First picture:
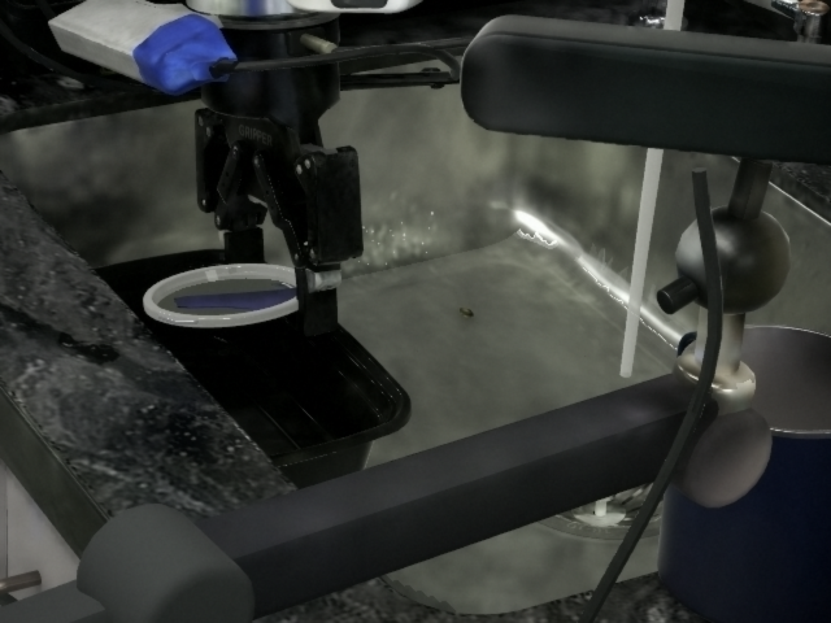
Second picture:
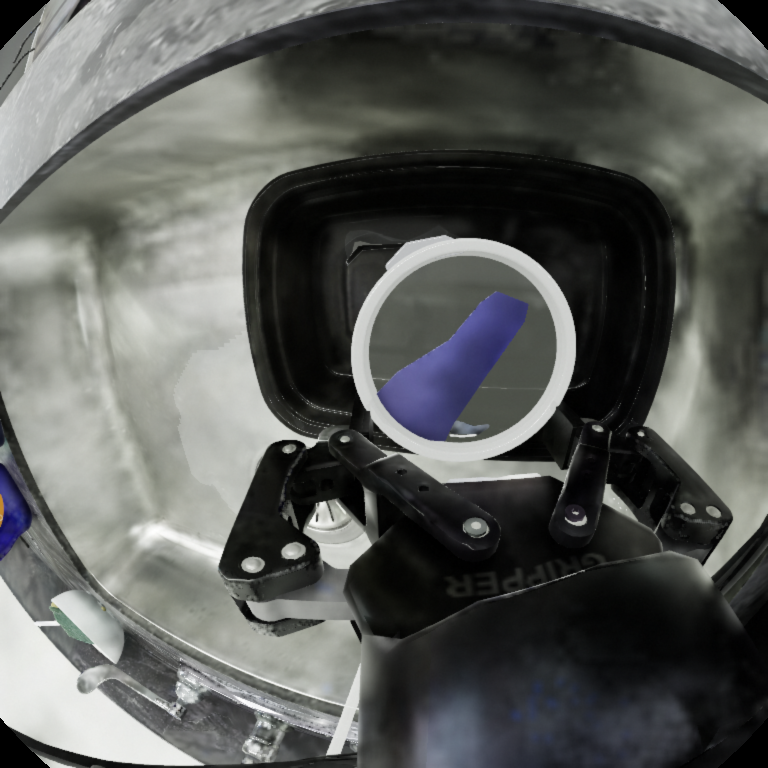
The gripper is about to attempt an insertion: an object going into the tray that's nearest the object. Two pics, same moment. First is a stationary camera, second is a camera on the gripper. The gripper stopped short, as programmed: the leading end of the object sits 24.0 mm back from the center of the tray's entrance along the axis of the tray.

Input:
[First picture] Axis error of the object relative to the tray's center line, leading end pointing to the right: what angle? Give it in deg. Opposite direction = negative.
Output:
7
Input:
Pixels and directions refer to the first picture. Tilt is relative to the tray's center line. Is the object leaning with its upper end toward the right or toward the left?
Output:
Its upper end is leaning toward the left.
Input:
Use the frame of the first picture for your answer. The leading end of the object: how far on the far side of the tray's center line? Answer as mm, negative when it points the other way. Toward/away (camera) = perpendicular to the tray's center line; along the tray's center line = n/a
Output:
11
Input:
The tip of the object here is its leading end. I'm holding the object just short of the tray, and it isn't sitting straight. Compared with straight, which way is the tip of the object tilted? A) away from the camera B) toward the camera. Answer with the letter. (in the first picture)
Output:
B
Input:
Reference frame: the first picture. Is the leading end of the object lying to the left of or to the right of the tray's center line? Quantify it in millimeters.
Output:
10 mm right
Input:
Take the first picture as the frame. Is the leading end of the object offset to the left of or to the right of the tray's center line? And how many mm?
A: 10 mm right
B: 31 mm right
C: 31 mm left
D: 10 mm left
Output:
A
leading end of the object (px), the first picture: (233, 302)
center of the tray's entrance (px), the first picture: (213, 349)
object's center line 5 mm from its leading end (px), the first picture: (232, 293)
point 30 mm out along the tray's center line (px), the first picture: (215, 301)
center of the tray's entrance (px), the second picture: (454, 315)
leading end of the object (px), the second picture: (463, 358)
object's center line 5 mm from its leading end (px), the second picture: (465, 362)
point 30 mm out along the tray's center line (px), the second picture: (451, 328)
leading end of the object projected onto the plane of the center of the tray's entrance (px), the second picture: (464, 344)
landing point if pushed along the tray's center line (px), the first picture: (232, 340)
